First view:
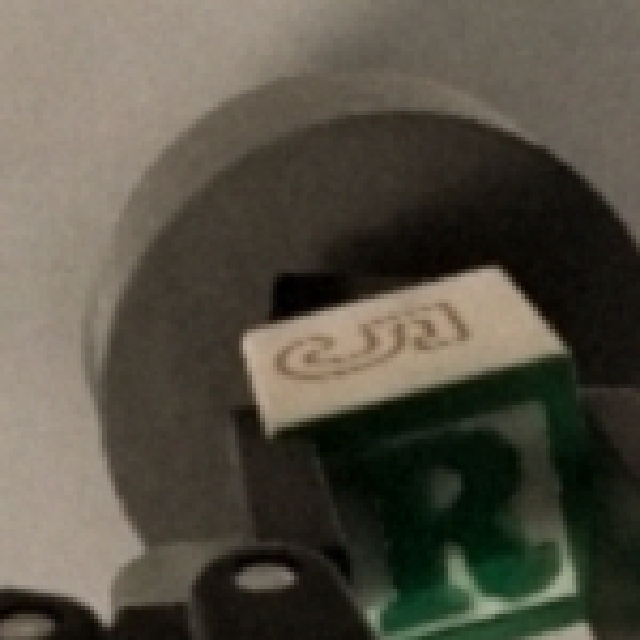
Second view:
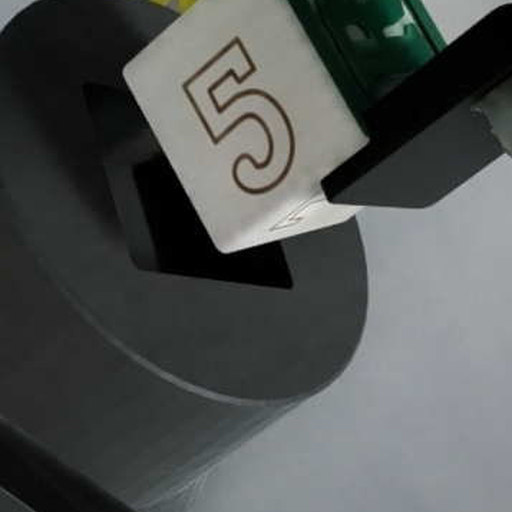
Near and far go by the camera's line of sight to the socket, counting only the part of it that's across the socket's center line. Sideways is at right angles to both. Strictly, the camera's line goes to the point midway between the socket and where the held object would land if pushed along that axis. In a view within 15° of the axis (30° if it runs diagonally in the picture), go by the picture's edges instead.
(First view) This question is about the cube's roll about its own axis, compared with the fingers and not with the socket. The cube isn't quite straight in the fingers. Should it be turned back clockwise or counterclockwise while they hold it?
It should be turned back clockwise, 12.6 degrees.
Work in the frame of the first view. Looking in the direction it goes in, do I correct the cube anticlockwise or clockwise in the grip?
clockwise
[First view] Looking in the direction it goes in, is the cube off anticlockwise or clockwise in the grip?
anticlockwise
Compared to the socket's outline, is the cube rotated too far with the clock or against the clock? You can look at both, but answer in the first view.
against
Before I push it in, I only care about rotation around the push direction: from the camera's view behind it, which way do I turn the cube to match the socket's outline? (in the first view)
Clockwise
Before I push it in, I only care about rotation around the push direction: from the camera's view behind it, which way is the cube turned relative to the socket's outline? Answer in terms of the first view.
Counterclockwise
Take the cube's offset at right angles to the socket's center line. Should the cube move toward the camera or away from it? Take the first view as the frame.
away
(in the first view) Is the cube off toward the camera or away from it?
toward
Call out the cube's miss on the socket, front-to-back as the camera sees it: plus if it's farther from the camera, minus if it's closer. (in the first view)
-3.4 mm
